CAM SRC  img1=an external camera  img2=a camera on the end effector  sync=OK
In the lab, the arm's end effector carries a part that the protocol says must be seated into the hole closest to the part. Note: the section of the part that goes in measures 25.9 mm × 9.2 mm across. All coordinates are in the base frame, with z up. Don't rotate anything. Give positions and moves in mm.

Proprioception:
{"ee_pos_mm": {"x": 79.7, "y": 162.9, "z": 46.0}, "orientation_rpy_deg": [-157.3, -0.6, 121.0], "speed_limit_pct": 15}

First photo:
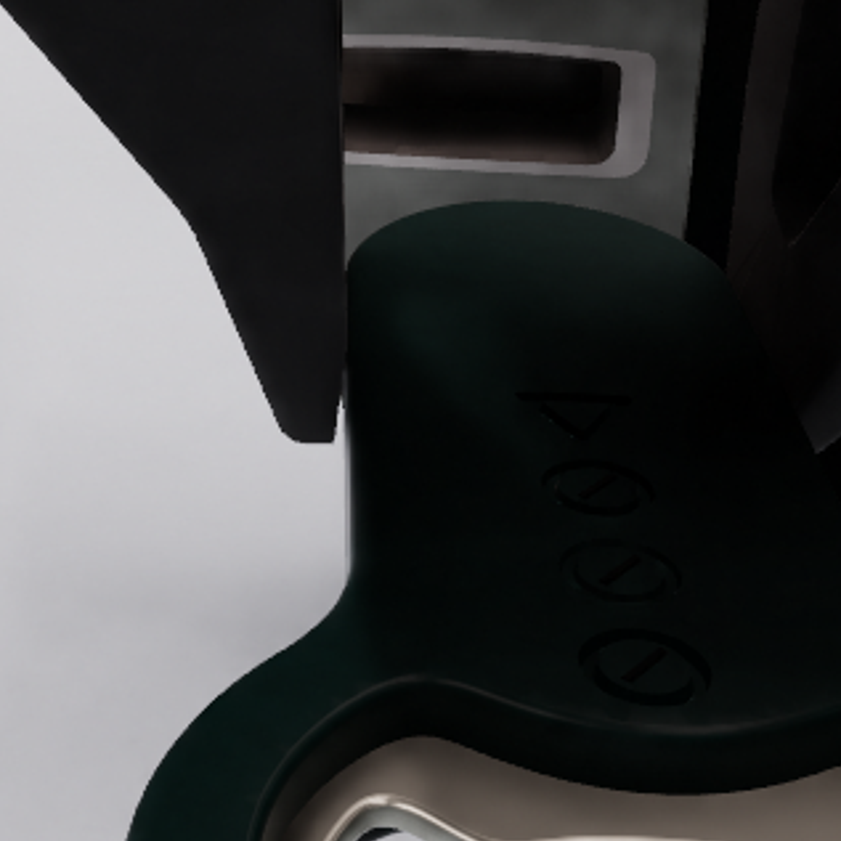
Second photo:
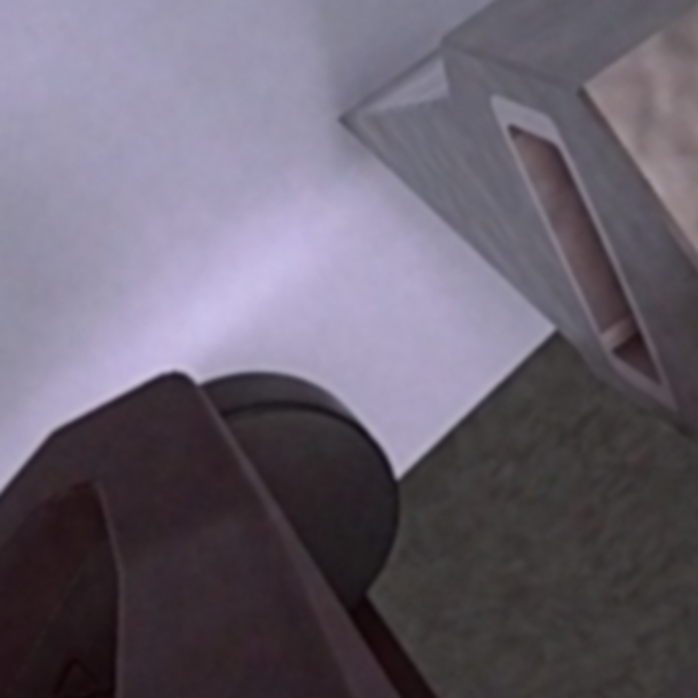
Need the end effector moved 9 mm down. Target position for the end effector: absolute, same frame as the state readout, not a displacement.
{"x": 79.7, "y": 162.9, "z": 37.0}
